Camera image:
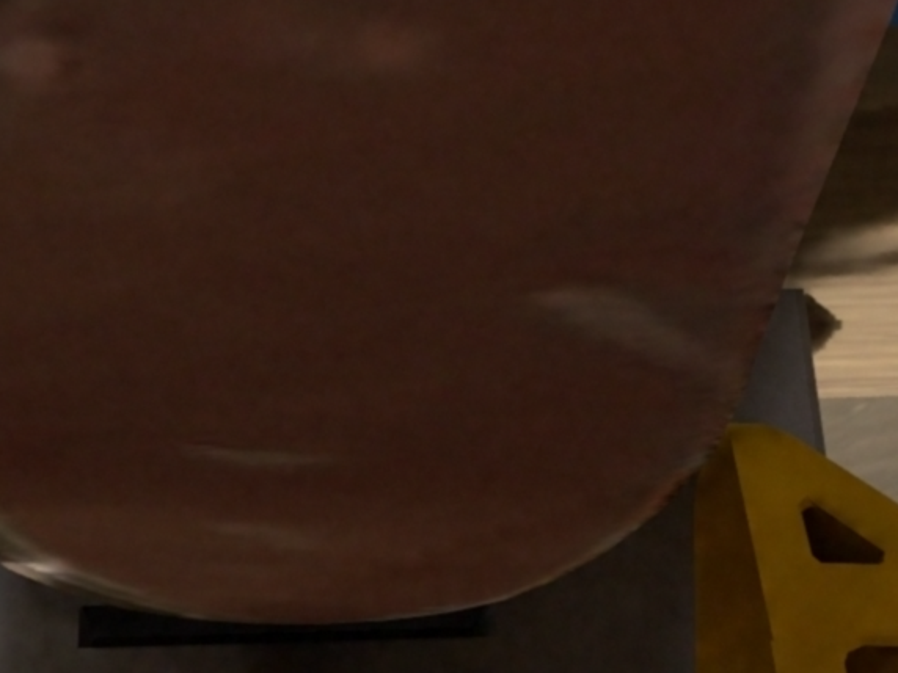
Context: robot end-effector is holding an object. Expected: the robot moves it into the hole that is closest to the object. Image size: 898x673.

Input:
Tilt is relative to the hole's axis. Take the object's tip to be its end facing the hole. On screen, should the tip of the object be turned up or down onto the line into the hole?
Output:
down

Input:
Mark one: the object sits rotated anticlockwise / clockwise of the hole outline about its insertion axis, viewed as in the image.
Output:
clockwise
